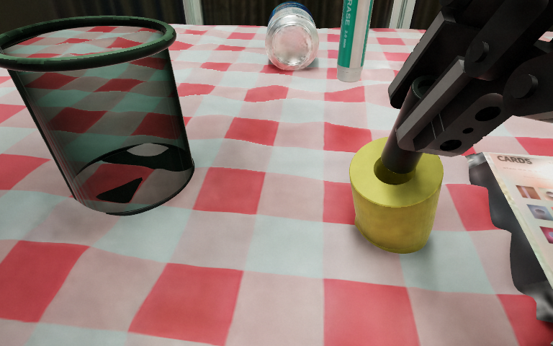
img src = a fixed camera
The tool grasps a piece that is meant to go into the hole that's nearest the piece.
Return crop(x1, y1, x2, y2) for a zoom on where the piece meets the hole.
crop(340, 110, 450, 220)
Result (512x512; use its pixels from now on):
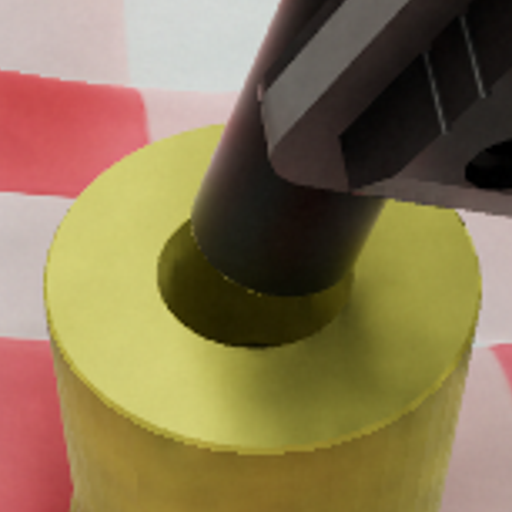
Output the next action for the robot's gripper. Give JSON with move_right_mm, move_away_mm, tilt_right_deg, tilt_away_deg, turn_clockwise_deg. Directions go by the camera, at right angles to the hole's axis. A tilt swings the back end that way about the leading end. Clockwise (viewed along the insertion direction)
{"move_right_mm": -1.9, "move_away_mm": 0.1, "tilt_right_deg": -13, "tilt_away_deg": 4, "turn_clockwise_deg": 0}
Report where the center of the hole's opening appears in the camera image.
(253, 271)
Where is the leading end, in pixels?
(274, 228)
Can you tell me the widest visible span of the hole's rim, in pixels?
197 px
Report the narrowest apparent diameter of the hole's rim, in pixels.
148 px
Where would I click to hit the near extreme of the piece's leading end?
(272, 298)
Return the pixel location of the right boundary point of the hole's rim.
(353, 273)
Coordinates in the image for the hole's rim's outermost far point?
(254, 199)
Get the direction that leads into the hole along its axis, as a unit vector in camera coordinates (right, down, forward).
[0.26, 0.60, 0.76]
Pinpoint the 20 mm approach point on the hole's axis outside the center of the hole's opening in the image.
(254, 139)
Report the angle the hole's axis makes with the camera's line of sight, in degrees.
37 degrees
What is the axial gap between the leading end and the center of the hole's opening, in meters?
0.0071 m
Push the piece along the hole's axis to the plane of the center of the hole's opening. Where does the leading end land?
(273, 273)
